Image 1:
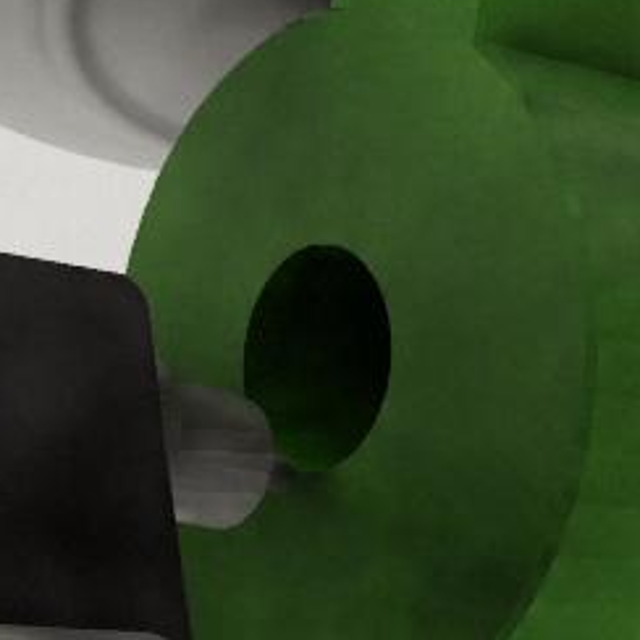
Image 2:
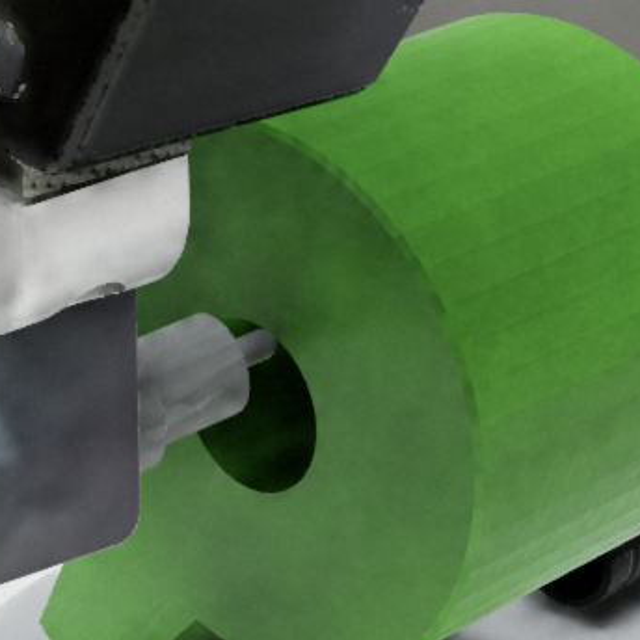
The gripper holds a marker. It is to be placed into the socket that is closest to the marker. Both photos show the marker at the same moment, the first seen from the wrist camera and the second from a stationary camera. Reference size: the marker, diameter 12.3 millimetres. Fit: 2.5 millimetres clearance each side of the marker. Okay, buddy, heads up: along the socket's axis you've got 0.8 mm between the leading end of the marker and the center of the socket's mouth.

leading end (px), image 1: [289, 476]
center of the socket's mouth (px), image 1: [314, 356]
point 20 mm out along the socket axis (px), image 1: [96, 331]
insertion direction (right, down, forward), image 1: [0.80, 0.17, 0.58]
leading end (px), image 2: [273, 339]
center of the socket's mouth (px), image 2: [248, 406]
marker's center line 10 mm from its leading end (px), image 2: [185, 377]
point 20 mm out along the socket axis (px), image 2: [89, 475]
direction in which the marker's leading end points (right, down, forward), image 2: [0.84, -0.38, 0.39]
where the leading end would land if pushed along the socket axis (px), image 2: [280, 336]
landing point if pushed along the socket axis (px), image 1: [298, 477]
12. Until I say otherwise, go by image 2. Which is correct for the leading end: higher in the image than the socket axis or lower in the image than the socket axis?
higher
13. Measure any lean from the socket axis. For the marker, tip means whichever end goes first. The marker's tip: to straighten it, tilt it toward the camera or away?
Away, by 8°.
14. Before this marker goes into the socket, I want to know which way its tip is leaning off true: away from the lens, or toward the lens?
Toward the lens
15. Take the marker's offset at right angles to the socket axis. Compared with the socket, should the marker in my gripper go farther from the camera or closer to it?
It should go farther from the camera.
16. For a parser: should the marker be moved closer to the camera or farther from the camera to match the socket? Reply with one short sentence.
It should be moved farther from the camera.
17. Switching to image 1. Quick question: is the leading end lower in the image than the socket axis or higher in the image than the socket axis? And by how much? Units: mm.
lower, 9.0 mm
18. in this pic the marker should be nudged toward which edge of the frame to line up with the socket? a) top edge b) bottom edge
a
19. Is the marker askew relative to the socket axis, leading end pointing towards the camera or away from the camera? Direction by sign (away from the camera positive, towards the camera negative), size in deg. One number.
5
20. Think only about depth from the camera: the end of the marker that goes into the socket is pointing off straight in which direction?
Away from the camera
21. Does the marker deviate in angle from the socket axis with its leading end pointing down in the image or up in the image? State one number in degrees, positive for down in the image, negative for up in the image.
7
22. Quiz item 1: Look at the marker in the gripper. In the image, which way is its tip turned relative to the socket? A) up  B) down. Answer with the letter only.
B
